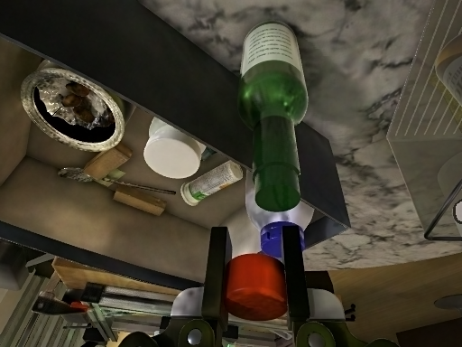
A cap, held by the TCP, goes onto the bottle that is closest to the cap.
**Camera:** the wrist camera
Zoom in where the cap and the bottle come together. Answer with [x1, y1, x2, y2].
[180, 160, 360, 340]
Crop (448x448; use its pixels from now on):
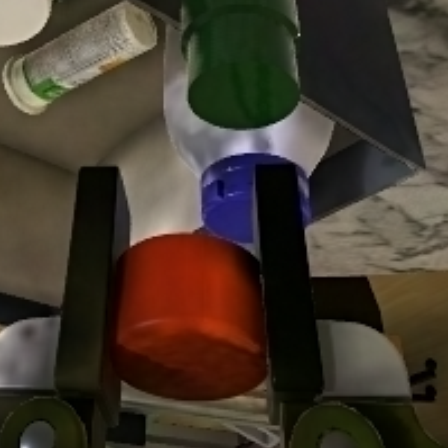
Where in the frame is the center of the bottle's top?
(242, 97)
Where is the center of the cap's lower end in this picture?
(189, 276)
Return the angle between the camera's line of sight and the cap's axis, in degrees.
59°
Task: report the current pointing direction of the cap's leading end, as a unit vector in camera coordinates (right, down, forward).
[0.08, -0.64, 0.77]
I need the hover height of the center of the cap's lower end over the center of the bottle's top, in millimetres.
37 mm
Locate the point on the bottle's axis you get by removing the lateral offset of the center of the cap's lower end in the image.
(252, 274)
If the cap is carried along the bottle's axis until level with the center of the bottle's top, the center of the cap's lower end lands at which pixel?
(190, 102)
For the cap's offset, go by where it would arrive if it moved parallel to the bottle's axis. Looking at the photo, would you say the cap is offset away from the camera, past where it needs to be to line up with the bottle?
Yes
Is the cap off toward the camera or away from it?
away
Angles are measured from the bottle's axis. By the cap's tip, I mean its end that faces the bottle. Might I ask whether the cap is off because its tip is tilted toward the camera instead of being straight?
No
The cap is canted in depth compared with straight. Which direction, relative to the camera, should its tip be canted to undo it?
Toward the camera
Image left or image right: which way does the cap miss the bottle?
Image left
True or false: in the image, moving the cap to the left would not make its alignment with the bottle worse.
False
